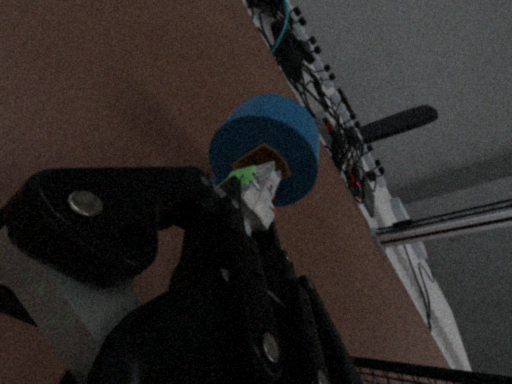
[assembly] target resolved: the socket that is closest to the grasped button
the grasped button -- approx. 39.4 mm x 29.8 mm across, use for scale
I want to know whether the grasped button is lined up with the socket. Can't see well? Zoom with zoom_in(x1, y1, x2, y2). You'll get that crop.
zoom_in(190, 90, 310, 210)
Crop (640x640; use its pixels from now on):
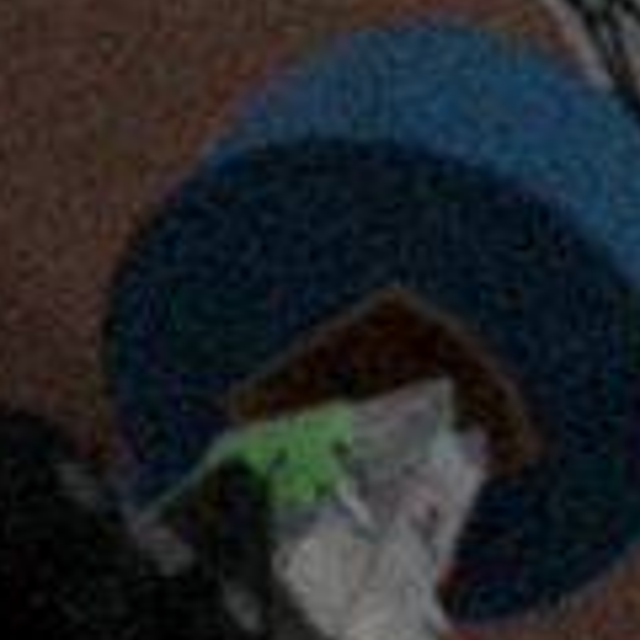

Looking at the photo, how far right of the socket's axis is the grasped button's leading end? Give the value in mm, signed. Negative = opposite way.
0.3

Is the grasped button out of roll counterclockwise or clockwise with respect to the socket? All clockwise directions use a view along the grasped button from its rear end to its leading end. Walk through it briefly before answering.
Across its leading end, its midline runs from [357, 402] to [393, 454]
Matched to the socket, that would run from [353, 403] to [397, 453]
So it's rolled about 9° clockwise
Final answer: Clockwise

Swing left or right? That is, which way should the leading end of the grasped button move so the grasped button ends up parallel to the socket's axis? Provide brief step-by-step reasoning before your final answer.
Leading end at [375, 428]
30 mm back along its center line: [296, 574]
If it were straight, that would be at [321, 568]
The difference has a component of 21.1 px left
At about 7.66 px/mm, that's 21.1 / 7.66 = 2.8 mm
Its rear end leans asin(2.8 / 30) = 5° that way, so its leading end points right
Final answer: Left

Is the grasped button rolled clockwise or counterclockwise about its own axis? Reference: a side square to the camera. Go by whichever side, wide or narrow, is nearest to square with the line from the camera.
Clockwise

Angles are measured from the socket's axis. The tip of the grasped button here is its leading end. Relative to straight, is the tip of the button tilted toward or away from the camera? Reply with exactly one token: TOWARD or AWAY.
TOWARD

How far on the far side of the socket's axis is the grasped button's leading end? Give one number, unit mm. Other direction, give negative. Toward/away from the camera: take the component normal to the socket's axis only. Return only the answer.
-6.5

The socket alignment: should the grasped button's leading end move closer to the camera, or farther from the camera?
Farther

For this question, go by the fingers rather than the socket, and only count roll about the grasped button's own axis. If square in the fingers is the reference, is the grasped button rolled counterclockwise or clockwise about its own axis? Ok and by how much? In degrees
Clockwise, 7°
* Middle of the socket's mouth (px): [375, 424]
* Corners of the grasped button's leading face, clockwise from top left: [274, 426], [452, 374], [487, 431], [310, 475]
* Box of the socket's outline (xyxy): [232, 297, 524, 530]
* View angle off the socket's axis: 40°
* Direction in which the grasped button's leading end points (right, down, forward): [0.36, -0.70, 0.61]
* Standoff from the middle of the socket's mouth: 8.6 mm
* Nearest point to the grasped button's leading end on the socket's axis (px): [362, 458]
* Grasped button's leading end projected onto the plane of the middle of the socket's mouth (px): [389, 395]
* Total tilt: 8°
